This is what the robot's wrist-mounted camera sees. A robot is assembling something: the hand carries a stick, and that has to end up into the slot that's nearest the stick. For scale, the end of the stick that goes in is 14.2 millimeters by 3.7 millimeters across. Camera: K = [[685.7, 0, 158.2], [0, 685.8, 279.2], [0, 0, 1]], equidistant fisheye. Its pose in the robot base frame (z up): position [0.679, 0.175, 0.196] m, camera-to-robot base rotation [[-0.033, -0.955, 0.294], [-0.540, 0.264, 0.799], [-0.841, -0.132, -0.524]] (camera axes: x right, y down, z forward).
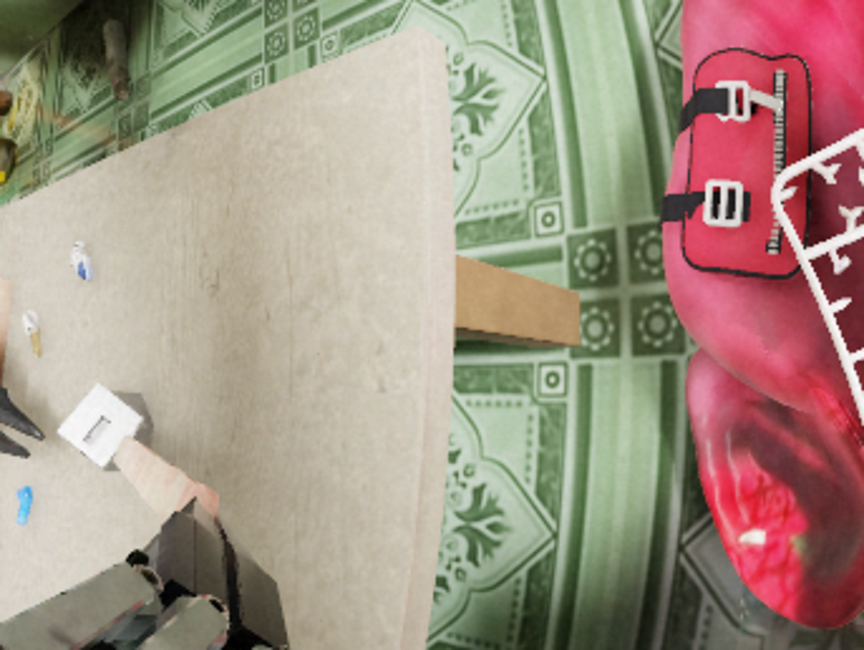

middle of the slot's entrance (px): (96, 430)
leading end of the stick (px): (121, 448)
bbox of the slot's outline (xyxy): [81, 414, 111, 447]
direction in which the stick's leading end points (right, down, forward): [-0.15, 0.15, 0.98]
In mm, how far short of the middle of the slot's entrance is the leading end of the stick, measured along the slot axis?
Hard to tell when looking along the axis: roughly 0 to 31 mm. A look from the side would settle it.
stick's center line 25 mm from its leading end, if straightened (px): (122, 442)
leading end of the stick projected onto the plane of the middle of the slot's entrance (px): (121, 448)
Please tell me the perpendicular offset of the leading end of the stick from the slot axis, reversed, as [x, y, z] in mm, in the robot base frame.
[9.0, 6.3, 10.3]
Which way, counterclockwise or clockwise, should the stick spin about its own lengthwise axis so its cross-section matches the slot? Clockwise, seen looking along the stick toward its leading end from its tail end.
clockwise
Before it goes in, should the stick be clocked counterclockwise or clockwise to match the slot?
clockwise
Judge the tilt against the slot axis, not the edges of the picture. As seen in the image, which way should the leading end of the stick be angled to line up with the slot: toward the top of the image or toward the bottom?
bottom
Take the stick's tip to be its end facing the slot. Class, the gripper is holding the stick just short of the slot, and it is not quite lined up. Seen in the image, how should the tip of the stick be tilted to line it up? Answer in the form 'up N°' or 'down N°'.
down 11.6°
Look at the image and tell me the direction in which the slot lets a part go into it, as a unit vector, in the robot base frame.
[-0.05, 0.87, -0.49]
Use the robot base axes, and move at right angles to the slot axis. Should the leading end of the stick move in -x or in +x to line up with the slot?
+x
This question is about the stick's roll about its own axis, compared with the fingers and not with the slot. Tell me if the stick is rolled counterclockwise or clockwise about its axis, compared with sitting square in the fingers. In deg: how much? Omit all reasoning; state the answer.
14.3° counterclockwise
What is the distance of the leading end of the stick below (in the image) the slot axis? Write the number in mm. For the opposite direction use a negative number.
+8.6
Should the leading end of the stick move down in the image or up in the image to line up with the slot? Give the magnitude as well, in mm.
8.6 mm up
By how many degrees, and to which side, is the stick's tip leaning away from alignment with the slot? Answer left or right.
5.6 degrees, left
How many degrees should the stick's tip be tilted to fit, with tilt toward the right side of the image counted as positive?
5.6°
